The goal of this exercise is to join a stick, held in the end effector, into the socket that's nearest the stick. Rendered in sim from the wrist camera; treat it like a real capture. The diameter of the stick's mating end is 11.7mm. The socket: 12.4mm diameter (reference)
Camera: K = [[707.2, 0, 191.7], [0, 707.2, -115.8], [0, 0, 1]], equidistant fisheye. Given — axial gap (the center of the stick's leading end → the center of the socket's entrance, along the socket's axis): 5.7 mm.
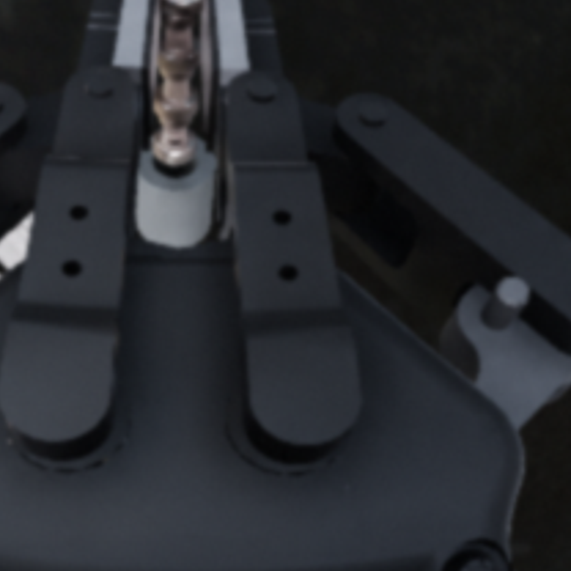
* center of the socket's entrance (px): (175, 160)
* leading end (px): (174, 151)
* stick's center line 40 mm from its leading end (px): (178, 33)
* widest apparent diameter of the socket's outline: 46 px
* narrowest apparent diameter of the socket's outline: 34 px
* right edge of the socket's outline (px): (198, 161)
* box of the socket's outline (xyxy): [152, 144, 198, 178]
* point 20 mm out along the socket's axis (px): (176, 109)
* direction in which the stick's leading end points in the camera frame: [-0.04, 0.90, 0.43]
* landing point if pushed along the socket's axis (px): (173, 165)
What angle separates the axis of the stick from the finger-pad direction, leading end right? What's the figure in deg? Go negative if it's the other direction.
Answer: 0
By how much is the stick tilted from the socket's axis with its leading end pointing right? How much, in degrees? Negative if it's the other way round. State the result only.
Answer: 0
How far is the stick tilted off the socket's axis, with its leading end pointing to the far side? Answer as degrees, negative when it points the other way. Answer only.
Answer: -1
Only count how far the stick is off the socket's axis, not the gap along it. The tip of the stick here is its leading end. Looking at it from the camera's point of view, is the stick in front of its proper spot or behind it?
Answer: front
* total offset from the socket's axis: 1.7 mm
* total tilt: 1°
